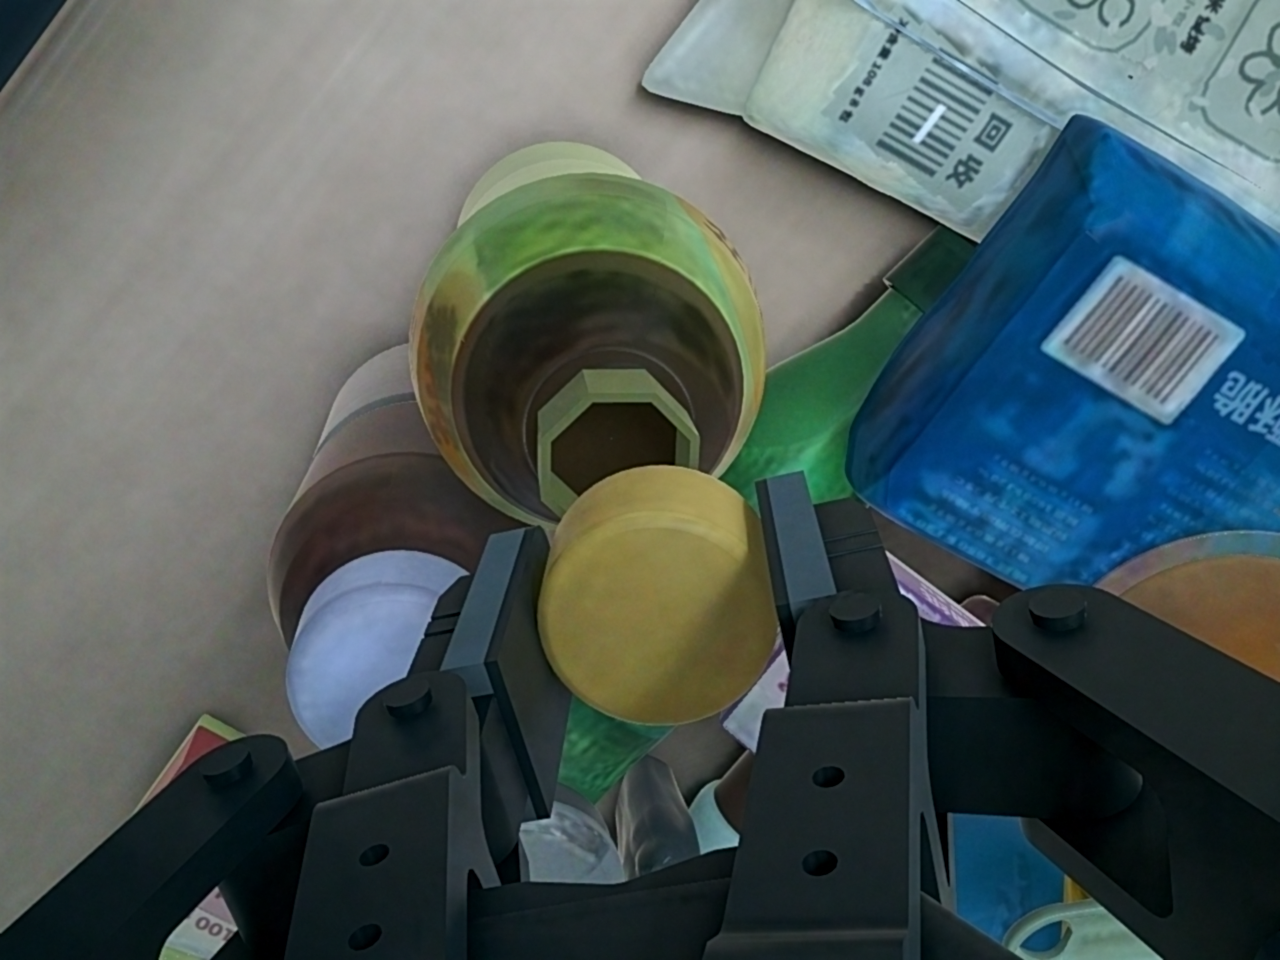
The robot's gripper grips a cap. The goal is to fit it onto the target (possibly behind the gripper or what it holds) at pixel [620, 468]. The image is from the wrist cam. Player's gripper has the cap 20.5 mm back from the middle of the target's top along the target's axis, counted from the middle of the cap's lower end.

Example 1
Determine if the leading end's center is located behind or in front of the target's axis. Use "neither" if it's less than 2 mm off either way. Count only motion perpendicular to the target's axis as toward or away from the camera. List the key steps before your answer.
Leading end at [662, 567], target at [620, 468]
Gap along the axis ≈ 20.5 mm
Pushed straight on, it lands at [644, 510]
Its miss has a component of 46.9 px away from the viewer
Scale that way ≈ 6.08 px/mm
Offset = 46.9 / 6.08 = 7.7 mm
Answer: behind
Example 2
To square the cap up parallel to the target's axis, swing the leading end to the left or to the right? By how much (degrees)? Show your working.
Leading end at [662, 567]
10 mm back along its center line: [659, 601]
If it were straight, that would be at [672, 600]
The difference has a component of 12.9 px to the left
At about 7.74 px/mm, that's 12.9 / 7.74 = 1.7 mm
Its back end leans asin(1.7 / 10) = 10° that way, so its leading end points to the right
Answer: 10 degrees left
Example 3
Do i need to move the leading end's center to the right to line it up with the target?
no
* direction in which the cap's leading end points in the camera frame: [0.05, -0.38, 0.93]
